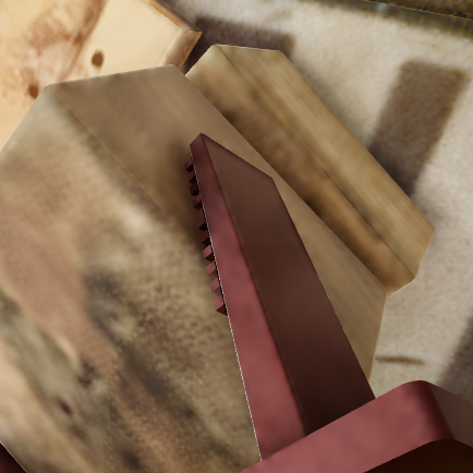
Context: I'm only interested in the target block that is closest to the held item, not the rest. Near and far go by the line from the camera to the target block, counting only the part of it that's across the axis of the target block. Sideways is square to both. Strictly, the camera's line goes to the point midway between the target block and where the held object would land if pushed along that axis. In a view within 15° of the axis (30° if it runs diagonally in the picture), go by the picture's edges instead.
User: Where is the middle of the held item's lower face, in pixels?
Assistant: [184, 262]
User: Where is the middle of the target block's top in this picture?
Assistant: [205, 246]
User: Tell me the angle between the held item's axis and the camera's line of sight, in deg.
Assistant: 30
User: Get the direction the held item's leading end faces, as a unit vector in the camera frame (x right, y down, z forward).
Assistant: [0.45, -0.34, 0.83]
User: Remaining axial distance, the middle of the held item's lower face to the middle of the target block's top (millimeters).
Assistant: 5 mm
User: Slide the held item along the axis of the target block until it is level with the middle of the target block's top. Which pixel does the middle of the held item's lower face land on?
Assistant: [191, 257]
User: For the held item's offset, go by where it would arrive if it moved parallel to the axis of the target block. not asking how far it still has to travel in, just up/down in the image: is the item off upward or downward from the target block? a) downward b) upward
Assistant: a
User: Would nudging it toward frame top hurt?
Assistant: No
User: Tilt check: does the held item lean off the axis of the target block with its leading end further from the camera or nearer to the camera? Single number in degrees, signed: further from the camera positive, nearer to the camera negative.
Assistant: 1
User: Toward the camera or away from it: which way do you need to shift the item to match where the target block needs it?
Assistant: Toward
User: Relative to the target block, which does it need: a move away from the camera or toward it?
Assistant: toward
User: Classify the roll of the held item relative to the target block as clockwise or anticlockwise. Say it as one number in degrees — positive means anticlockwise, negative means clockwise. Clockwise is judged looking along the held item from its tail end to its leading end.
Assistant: 1
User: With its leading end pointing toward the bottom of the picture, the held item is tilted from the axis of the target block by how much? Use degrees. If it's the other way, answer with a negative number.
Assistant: -6
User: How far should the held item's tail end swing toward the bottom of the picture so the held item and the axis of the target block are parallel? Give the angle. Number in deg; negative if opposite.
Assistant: -6
